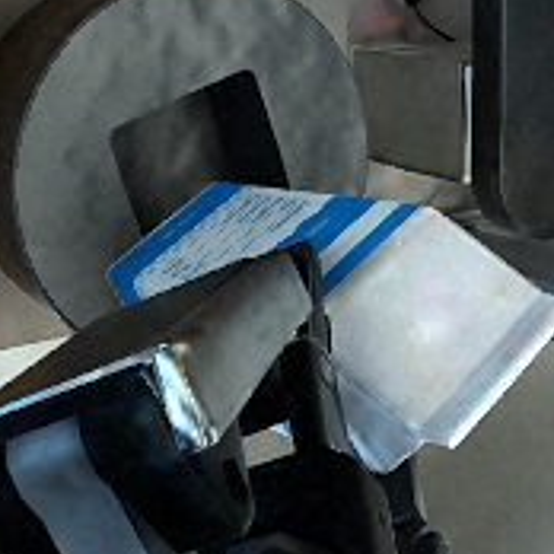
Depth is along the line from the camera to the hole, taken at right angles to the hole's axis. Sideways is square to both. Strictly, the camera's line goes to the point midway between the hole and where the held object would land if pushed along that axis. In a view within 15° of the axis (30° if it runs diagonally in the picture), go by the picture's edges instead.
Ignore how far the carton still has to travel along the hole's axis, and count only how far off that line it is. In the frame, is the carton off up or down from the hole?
down
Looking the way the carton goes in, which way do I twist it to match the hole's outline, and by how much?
Clockwise, 10.3°
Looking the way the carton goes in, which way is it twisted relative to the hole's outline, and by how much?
Counterclockwise, 10.3°
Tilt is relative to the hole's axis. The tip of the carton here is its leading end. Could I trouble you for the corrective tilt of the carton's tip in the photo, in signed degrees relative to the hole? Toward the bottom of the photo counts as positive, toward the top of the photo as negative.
-6.4°
